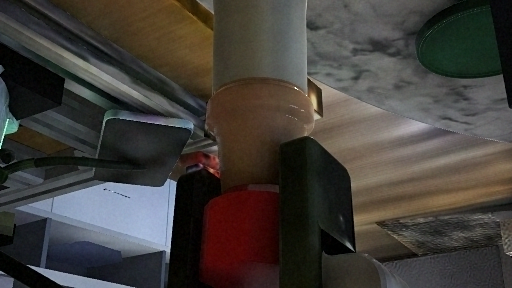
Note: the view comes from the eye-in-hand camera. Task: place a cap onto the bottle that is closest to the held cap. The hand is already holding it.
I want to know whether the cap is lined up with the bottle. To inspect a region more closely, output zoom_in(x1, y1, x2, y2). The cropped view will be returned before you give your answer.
zoom_in(160, 88, 360, 288)
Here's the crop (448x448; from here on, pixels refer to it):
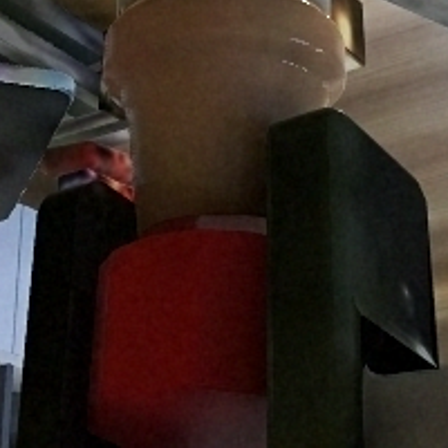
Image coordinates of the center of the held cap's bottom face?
(219, 281)
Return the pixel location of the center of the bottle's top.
(223, 242)
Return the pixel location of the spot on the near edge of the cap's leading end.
(219, 228)
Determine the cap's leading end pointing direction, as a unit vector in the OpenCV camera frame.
[0.03, -0.87, 0.50]
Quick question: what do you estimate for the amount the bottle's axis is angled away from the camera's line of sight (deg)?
72
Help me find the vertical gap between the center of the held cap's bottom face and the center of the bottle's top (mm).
5.3
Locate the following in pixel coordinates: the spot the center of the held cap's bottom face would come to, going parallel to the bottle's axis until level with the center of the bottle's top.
(219, 230)
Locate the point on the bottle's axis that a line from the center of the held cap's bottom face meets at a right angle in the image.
(223, 292)
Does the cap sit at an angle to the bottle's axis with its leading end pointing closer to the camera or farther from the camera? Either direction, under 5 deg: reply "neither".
Farther
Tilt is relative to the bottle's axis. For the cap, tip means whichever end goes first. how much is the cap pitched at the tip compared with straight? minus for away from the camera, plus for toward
-7°
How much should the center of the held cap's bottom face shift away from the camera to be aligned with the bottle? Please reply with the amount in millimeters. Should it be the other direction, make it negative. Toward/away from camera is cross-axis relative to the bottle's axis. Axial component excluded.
3.9
